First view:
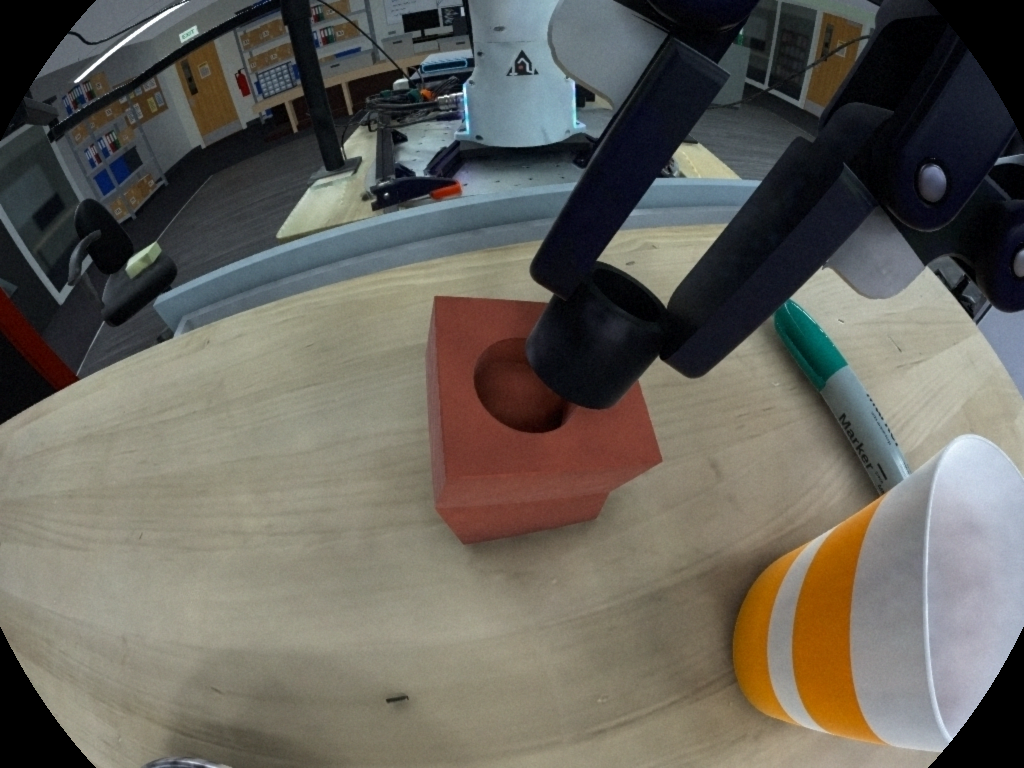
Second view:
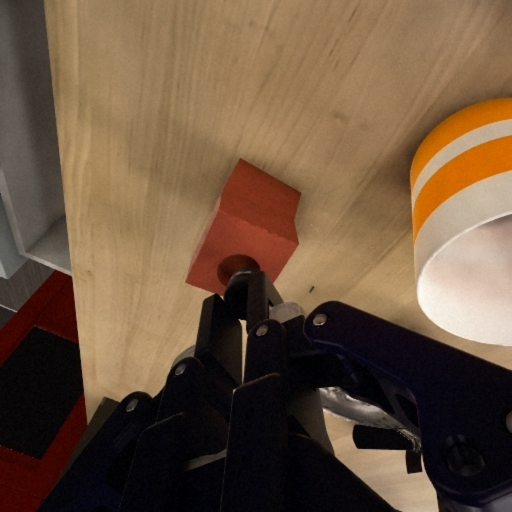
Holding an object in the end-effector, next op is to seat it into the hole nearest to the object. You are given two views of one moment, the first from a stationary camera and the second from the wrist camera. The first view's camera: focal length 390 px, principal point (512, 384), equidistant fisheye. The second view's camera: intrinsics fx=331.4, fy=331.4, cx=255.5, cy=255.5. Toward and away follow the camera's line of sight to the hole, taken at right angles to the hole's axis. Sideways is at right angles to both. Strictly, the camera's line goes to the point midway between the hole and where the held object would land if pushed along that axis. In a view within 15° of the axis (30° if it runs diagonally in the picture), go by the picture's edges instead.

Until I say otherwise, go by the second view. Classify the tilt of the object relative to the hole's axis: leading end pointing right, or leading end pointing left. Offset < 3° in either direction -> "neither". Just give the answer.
Right
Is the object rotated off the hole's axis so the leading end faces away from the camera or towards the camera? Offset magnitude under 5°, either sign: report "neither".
Away
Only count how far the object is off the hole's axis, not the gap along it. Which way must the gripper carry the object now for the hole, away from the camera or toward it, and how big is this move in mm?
Away from the camera, 2 mm.
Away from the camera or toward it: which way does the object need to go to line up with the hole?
away
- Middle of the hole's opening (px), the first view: (528, 382)
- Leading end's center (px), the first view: (576, 365)
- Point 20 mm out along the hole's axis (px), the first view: (562, 324)
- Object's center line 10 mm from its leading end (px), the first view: (605, 325)
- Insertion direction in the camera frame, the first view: [-0.26, 0.49, 0.83]
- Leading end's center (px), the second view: (249, 286)
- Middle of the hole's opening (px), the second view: (238, 272)
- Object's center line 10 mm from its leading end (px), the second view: (246, 295)
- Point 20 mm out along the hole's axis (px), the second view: (237, 297)
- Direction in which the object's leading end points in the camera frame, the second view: [0.09, -0.32, 0.94]
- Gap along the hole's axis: 14 mm
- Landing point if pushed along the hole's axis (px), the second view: (249, 270)
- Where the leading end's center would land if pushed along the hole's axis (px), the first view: (550, 400)
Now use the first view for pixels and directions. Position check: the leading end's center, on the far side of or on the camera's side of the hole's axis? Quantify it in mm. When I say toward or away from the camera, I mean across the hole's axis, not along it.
1 mm to the camera's side
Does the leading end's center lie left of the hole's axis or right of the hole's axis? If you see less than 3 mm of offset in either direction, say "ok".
Right
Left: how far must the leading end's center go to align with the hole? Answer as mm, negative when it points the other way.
6
